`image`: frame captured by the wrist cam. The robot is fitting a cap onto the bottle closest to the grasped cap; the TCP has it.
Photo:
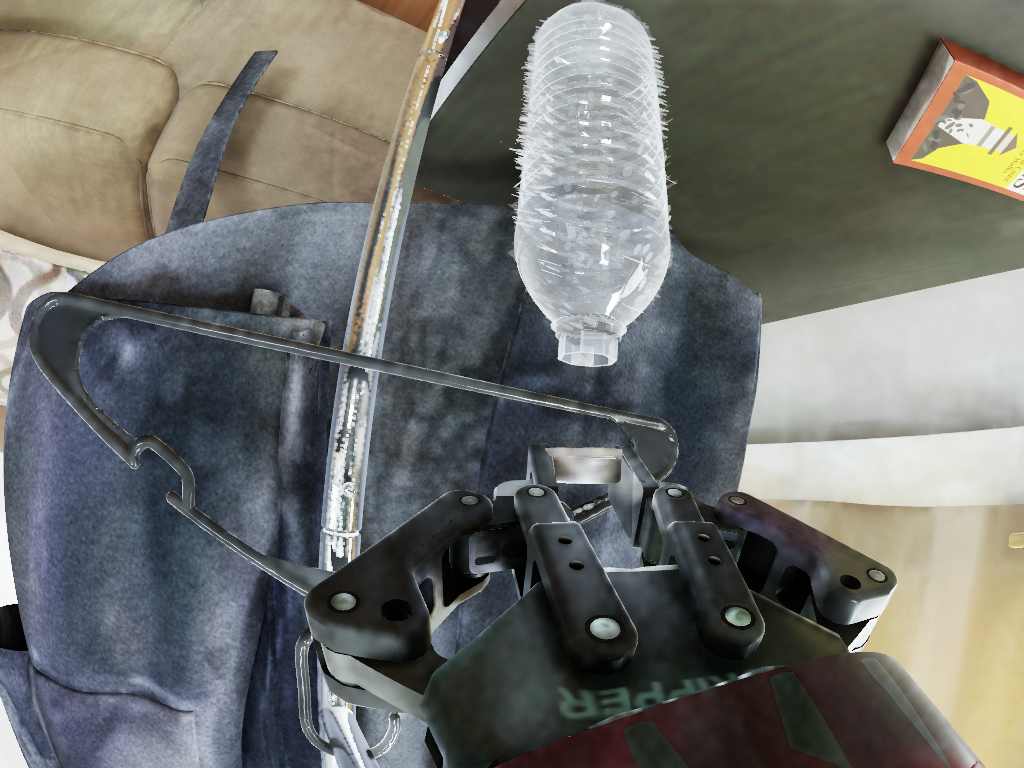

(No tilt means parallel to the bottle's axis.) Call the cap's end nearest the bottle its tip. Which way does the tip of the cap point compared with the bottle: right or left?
Left
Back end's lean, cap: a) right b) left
a
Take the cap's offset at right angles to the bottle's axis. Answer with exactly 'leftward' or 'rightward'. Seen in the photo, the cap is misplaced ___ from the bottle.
rightward
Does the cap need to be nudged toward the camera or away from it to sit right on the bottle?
Away from it
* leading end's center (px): (582, 449)
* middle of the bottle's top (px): (587, 359)
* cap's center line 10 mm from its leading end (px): (582, 477)
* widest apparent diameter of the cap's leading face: 79 px
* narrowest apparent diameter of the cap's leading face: 4 px
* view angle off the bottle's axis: 76°
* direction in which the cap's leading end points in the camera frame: [0.03, -0.98, 0.19]
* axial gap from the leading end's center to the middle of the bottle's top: 3.4 cm
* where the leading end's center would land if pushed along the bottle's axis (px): (589, 356)
